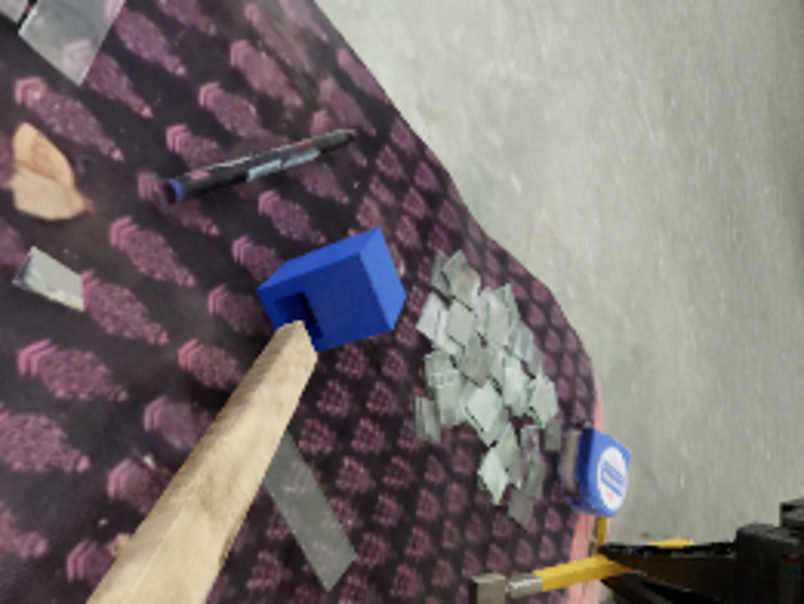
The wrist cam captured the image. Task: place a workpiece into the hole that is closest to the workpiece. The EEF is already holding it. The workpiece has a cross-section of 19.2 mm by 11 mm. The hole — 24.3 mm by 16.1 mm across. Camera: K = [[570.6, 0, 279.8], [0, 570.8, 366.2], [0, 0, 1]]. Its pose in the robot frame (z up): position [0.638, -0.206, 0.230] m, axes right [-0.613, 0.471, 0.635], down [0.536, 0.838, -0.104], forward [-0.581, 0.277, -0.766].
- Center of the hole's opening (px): (298, 319)
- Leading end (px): (298, 343)
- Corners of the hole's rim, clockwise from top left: (273, 300), (303, 290), (324, 337), (294, 346)
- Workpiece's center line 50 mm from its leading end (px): (270, 392)
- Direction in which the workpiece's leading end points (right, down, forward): [0.23, -0.39, 0.89]
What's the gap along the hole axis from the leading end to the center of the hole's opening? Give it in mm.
Can't tell exactly from this far: roughly 14 to 42 mm. A closer look would help.
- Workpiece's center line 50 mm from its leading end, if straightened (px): (257, 401)
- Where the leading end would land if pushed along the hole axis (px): (310, 326)
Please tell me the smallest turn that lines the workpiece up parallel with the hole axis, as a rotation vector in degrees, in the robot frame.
[-1, 7, 1]
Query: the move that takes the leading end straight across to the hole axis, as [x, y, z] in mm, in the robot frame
[1.4, -5.3, -3.4]
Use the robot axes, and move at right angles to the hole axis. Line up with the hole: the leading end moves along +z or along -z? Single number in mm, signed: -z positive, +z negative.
3.4
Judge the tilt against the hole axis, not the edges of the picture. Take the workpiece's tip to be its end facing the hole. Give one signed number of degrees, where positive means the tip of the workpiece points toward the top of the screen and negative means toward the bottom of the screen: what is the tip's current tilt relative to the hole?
-5.0
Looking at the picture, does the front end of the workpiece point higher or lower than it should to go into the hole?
lower
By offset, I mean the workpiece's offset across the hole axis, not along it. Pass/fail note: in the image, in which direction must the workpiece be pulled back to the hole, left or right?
Left
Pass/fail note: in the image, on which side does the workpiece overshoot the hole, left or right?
Right
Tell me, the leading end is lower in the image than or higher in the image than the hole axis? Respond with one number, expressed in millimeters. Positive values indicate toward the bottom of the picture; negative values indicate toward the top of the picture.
2.8
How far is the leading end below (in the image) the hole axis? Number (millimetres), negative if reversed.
2.8
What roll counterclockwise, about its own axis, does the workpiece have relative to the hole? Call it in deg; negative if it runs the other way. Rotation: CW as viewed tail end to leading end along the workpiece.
-1.8
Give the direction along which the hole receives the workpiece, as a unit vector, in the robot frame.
[-0.93, 0.00, -0.38]
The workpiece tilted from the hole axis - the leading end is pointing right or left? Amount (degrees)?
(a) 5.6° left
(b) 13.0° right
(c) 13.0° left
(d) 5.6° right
a
